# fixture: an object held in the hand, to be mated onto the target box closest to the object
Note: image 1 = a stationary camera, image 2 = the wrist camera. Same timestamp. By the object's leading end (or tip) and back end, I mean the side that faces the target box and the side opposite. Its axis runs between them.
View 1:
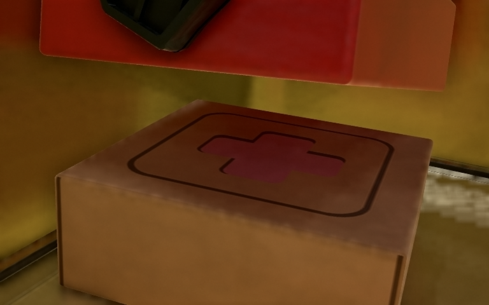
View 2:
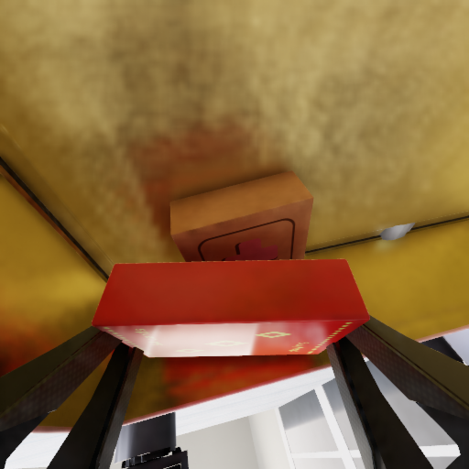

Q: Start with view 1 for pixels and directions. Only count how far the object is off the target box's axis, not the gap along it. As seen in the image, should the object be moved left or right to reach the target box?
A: Left
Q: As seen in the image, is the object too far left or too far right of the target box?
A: Too far right
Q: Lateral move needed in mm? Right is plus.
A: -0.8 mm
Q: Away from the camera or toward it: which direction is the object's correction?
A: Toward the camera.
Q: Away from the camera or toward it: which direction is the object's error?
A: Away from the camera.
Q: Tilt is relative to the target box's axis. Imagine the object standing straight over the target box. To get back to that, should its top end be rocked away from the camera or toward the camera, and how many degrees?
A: Toward the camera, 13 degrees.
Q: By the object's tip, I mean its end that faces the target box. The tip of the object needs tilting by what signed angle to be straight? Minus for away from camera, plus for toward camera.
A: -13°
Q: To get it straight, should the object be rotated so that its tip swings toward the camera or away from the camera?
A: Away from the camera
